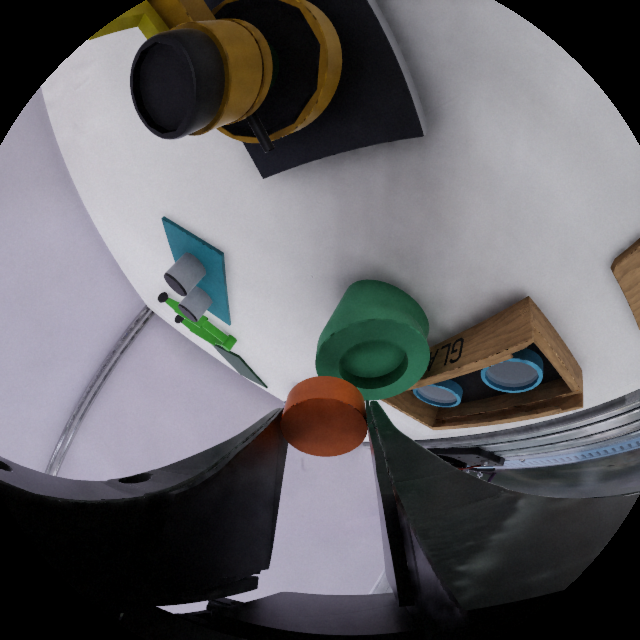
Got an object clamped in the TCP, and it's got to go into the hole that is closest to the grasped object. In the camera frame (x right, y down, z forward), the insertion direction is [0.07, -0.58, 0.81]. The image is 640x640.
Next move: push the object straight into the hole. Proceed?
No. Swing the object's rear end 14° further from the camera, pivoting on its leading end. Move the object 24 mm to the right and 3 mm further from the camera. Then guide it straight in.
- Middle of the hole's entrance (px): [373, 366]
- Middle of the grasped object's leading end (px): [325, 407]
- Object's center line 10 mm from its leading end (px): [324, 422]
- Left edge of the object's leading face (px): [286, 407]
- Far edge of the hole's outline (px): [372, 388]
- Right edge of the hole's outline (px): [408, 364]
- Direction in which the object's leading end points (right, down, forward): [0.07, -0.37, 0.93]
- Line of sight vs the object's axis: 42°
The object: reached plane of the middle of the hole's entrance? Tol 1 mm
No
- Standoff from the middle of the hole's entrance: 27 mm
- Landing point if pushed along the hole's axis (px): [328, 365]
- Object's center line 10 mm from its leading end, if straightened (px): [324, 426]
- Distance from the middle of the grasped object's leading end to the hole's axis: 24 mm
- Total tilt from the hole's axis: 14°
